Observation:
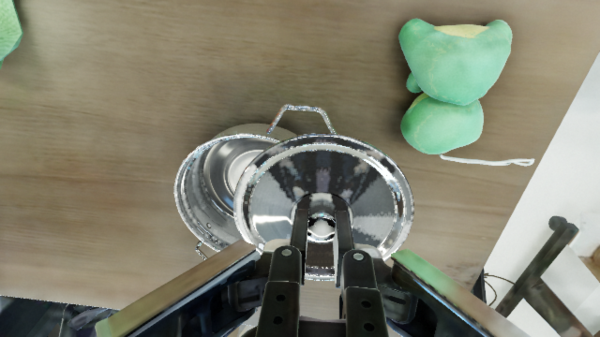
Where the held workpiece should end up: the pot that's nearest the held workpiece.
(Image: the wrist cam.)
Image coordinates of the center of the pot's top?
[254, 207]
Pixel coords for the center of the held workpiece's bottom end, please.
[321, 214]
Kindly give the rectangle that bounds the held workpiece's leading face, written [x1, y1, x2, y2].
[233, 132, 413, 277]
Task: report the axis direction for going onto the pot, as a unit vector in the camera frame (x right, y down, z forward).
[0.08, -0.53, 0.85]
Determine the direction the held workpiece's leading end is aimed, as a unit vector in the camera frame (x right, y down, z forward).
[0.07, -0.48, 0.87]
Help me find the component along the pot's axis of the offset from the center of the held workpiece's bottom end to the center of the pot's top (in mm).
12.3 mm
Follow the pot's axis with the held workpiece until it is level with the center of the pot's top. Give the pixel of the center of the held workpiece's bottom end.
[322, 201]
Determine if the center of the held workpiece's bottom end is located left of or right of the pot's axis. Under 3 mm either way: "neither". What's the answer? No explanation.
Right
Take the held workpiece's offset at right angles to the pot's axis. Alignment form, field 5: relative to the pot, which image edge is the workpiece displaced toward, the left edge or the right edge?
Right edge
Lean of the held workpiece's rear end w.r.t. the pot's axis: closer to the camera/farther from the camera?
Closer
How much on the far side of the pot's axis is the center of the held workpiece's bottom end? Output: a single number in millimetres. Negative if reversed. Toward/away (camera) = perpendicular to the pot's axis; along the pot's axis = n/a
-14.3
